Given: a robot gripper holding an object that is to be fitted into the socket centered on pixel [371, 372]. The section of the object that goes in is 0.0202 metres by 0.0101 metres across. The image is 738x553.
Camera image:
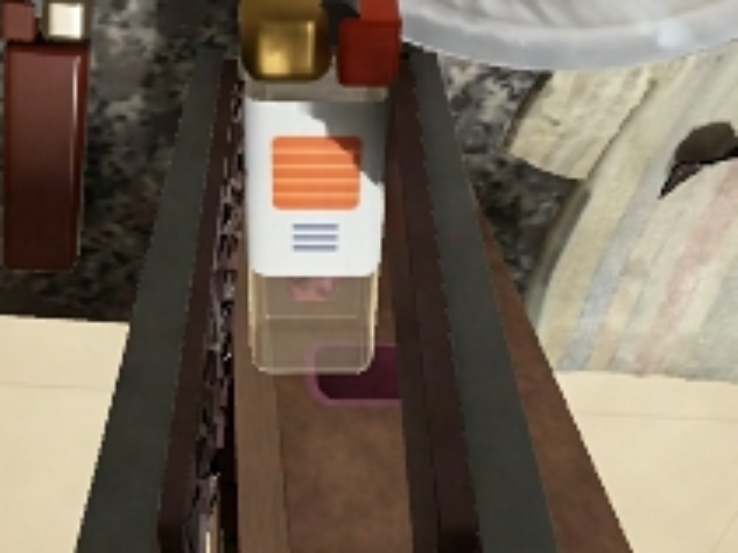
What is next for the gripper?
Swing the object's tail end 6° to the right and 8° further from the camera, pivoting on its leading end. Twist it 6° anticlockwise, as seen from its tail end. Move the object 11.1 mm to the right and 13.3 mm further from the camera. Then slide it straight in.
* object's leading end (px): [311, 351]
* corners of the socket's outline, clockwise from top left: [311, 345], [419, 346], [434, 400], [319, 400]
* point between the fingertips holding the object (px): [315, 107]
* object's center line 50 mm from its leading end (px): [316, 123]
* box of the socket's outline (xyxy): [311, 345, 434, 400]
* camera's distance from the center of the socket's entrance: 17.4 cm
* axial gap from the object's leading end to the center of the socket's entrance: 15.5 mm
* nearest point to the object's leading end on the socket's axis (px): [386, 310]
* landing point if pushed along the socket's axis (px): [298, 415]
